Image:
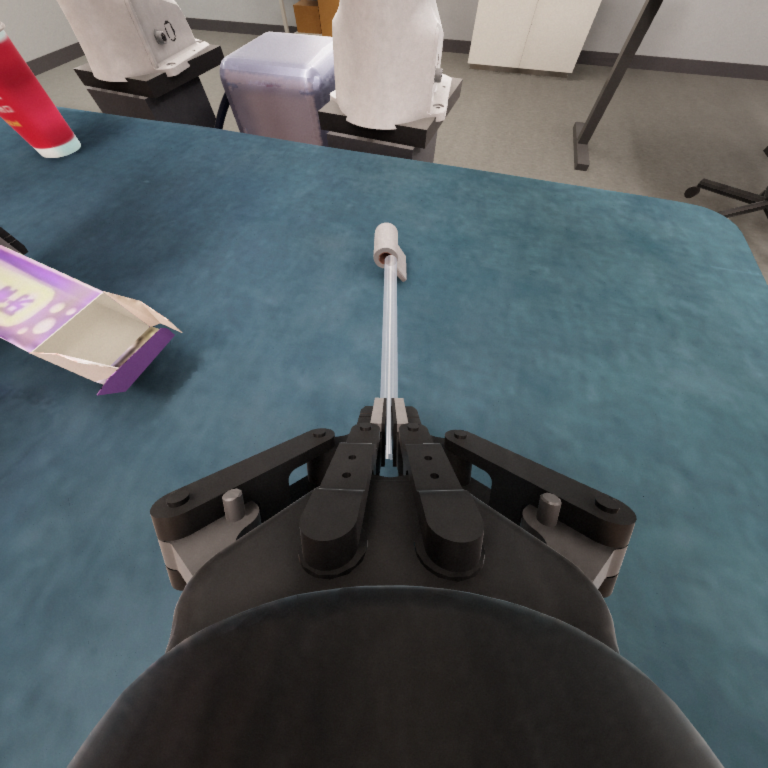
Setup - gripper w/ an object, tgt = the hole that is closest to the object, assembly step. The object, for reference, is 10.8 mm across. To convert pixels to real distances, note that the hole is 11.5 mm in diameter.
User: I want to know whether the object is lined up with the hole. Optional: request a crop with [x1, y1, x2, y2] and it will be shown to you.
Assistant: [340, 210, 440, 310]
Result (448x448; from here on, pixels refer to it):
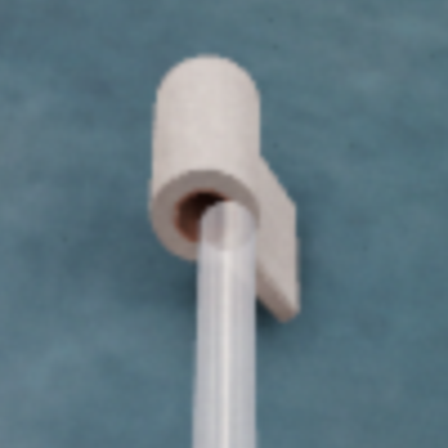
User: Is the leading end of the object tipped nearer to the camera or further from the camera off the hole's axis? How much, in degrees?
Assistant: further, 6°
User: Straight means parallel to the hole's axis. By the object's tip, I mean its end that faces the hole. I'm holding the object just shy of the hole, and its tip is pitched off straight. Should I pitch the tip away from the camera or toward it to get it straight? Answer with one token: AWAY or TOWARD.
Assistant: TOWARD
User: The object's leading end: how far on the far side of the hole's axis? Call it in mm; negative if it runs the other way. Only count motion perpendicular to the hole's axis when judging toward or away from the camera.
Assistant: 0
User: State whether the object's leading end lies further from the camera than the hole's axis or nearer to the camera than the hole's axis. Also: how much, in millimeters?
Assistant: 0 mm
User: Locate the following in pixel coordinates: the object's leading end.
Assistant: [227, 226]
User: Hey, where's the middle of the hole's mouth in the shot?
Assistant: [204, 217]
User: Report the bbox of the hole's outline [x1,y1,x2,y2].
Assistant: [176, 192, 233, 241]
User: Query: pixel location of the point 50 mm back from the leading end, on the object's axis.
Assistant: [225, 391]
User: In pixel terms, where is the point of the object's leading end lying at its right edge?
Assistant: [254, 227]
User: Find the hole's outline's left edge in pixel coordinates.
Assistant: [176, 217]
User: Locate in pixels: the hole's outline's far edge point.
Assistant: [204, 241]
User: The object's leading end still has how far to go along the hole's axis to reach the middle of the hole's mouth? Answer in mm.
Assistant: 2 mm
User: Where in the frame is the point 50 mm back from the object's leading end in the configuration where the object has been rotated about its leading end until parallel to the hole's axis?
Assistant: [224, 412]
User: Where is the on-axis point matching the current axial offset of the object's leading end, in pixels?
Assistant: [204, 225]
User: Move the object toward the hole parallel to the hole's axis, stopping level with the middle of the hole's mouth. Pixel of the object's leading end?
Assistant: [227, 219]
